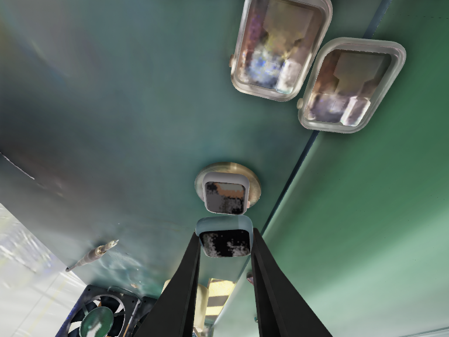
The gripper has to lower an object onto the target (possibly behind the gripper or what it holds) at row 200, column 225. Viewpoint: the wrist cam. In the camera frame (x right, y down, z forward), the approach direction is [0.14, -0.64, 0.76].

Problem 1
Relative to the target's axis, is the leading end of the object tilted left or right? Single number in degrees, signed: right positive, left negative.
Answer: -7.6
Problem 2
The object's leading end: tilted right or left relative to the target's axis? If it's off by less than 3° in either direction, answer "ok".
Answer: Left
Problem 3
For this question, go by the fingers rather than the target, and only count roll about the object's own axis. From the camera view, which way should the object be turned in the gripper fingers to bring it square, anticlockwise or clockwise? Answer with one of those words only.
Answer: clockwise
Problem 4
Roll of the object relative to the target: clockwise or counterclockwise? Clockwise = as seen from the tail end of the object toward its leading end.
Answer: Counterclockwise
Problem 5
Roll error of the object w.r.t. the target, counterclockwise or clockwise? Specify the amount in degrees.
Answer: Counterclockwise, 6.3°
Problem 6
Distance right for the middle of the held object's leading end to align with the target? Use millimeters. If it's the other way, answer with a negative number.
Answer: -5
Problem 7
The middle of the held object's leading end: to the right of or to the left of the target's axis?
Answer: Right
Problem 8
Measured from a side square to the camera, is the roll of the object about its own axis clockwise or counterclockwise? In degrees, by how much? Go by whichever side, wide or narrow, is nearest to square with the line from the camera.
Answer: Counterclockwise, 6.6°
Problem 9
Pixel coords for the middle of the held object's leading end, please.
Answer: (226, 232)
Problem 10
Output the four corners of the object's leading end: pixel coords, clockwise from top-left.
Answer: (194, 217), (251, 213), (252, 245), (206, 247)
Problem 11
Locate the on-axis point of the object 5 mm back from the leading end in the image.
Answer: (226, 239)
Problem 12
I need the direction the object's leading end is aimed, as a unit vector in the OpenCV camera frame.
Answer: [0.00, -0.66, 0.75]
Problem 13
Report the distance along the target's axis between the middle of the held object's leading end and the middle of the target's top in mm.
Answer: 26 mm
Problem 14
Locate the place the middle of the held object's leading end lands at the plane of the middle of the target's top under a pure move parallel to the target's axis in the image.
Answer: (230, 203)
